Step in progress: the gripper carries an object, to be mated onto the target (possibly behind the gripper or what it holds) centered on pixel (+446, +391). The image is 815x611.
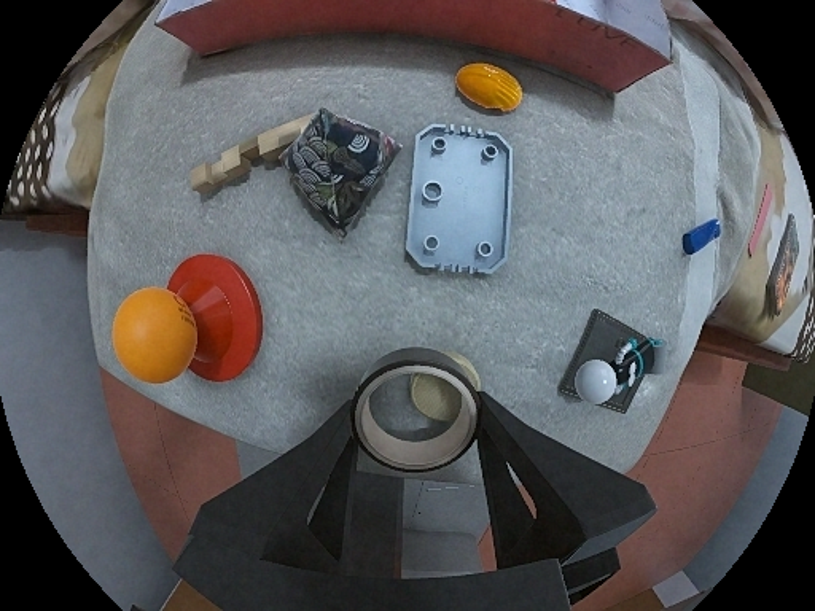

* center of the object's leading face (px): x=415, y=402
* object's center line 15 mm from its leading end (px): x=416, y=420
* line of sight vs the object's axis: 26°
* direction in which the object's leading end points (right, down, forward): [0.01, -0.11, 0.99]
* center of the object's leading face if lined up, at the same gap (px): x=449, y=401
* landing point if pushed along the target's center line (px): x=415, y=393

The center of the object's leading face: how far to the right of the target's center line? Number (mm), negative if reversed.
-13.9

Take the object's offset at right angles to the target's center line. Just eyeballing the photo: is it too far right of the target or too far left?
It's too far left.
